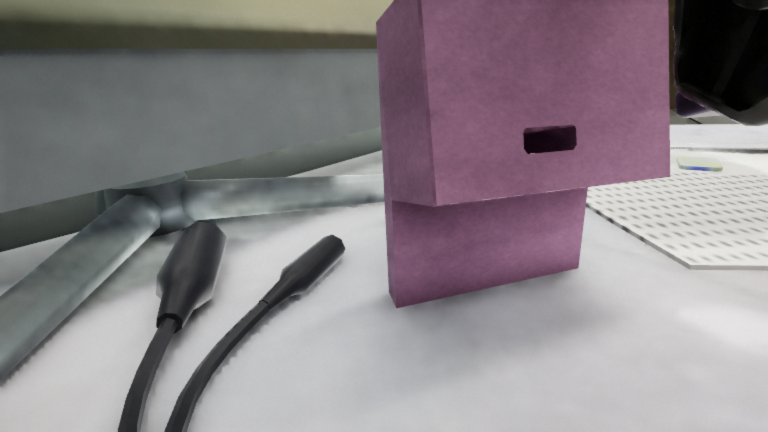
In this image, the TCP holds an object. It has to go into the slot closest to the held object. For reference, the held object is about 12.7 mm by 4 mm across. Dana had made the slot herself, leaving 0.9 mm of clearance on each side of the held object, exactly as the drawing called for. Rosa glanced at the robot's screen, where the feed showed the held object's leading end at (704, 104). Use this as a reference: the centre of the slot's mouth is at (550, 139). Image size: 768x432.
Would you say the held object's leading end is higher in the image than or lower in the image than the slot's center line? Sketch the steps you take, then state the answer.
Leading end at (704, 104), slot at (550, 139)
Gap along the axis ≈ 34.1 mm
Pushed straight in, it lands at (552, 128)
Its miss has a component of 9.8 px up in the image
Scale that way ≈ 4.4 px/mm
Offset = 9.8 / 4.4 = 2.2 mm
Answer: Higher
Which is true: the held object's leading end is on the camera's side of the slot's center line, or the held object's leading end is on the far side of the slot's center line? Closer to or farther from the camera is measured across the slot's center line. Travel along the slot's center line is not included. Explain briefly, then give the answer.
Leading end at (704, 104), slot at (550, 139)
Gap along the axis ≈ 34.1 mm
Pushed straight in, it lands at (552, 128)
Its miss has a component of 3.1 px away from the camera
Scale that way ≈ 3.65 px/mm
Offset = 3.1 / 3.65 = 0.8 mm
Answer: Far side
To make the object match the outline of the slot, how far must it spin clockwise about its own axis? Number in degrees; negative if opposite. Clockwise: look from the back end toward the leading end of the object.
-1
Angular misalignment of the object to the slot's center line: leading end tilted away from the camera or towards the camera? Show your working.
If it were straight, the object would be seen about 54° from end-on
It's seen about 48° from end-on
Its back end leans 54 - 48 = 6° towards the camera, so its leading end points away from the camera
Answer: Away
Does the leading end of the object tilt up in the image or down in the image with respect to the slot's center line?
Down
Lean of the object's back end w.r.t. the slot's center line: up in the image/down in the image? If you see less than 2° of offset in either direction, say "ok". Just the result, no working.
Up
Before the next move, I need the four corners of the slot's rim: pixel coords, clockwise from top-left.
(523, 128), (575, 124), (576, 149), (524, 154)
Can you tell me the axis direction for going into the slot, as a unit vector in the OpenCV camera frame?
[-0.30, -0.09, 0.95]
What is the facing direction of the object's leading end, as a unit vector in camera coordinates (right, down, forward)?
[-0.17, 0.02, 0.98]
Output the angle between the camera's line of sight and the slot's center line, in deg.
39°
